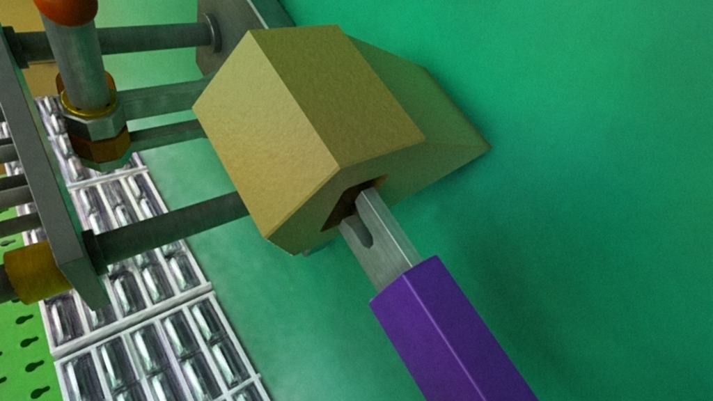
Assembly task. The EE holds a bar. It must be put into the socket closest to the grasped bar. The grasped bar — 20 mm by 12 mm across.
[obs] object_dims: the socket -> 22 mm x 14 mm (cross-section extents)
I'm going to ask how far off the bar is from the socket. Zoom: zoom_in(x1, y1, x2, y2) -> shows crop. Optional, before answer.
zoom_in(190, 51, 540, 401)
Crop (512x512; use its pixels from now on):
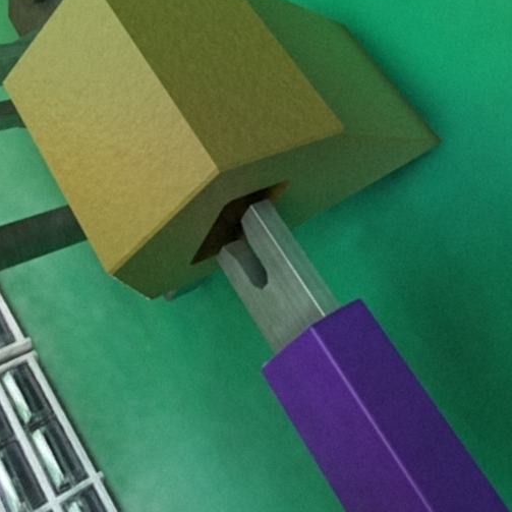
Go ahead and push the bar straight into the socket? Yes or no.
Yes. It's lined up and straight, so push it straight in.
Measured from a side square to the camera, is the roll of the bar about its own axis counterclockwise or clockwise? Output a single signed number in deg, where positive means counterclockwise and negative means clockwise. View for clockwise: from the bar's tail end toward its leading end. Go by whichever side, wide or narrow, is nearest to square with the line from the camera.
-35
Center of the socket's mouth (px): (237,224)
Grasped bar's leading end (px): (240,229)
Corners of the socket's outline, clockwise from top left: (226,202), (293,177), (246,241), (187,267)
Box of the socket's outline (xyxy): [187, 177, 293, 267]
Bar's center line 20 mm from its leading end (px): (303,327)
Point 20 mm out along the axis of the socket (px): (301,321)
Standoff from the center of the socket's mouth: 1.1 mm
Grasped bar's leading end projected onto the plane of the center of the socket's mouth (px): (236,224)
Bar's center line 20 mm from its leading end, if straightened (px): (304,327)
